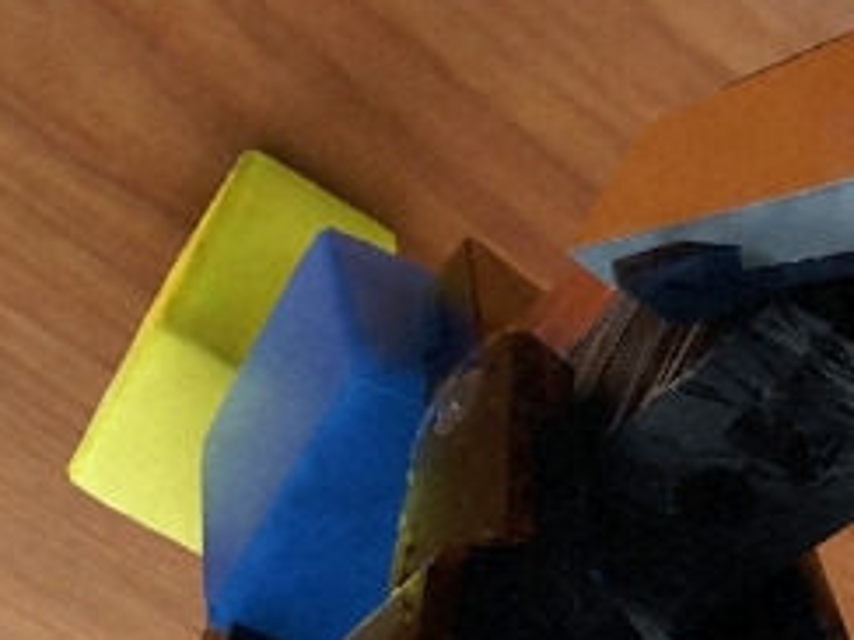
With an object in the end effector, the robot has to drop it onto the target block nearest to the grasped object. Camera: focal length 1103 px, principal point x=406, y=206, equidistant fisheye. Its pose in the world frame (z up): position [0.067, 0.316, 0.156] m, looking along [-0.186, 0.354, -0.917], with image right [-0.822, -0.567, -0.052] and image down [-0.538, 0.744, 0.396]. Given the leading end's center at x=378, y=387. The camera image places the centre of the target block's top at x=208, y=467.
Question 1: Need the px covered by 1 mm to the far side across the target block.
6.3
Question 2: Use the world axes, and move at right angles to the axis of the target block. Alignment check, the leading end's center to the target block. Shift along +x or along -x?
+x
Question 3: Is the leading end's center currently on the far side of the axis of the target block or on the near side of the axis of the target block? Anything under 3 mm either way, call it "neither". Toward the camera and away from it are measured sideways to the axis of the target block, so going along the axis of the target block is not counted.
near side
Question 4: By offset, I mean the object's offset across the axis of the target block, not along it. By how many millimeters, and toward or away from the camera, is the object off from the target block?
20.4 mm toward the camera.
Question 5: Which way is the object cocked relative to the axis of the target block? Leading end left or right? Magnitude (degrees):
left, 12°
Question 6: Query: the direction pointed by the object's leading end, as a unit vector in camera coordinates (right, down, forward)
[-0.17, -0.36, 0.92]
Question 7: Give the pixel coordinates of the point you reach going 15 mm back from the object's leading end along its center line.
x=401, y=463
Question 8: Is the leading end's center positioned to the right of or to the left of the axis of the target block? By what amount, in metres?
right, 0.0168 m
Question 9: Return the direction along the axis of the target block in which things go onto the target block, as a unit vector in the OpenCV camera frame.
[0.05, -0.40, 0.92]
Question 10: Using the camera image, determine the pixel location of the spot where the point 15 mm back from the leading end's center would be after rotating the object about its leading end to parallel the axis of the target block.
x=367, y=469
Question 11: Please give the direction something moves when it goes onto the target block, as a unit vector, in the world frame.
[0.00, 0.00, -1.00]
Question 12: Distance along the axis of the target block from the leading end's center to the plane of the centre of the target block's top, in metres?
0.0044 m
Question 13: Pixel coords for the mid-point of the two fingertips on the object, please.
x=427, y=436
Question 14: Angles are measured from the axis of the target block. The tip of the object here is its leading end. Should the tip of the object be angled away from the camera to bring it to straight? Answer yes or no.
no
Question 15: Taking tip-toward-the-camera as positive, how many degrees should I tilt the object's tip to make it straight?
5 degrees
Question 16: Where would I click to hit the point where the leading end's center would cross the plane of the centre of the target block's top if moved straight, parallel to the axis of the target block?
x=381, y=366
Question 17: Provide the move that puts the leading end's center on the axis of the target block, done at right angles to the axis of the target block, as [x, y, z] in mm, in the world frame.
[8.7, 24.9, 0.0]
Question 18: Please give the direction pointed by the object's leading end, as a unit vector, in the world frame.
[0.16, 0.15, -0.98]
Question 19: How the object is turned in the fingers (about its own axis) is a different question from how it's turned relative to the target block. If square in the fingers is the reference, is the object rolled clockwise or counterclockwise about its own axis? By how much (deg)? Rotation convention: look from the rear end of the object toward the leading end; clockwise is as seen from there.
counterclockwise, 8°
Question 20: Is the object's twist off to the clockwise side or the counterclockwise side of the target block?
counterclockwise
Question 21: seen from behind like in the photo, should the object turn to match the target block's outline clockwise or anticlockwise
clockwise
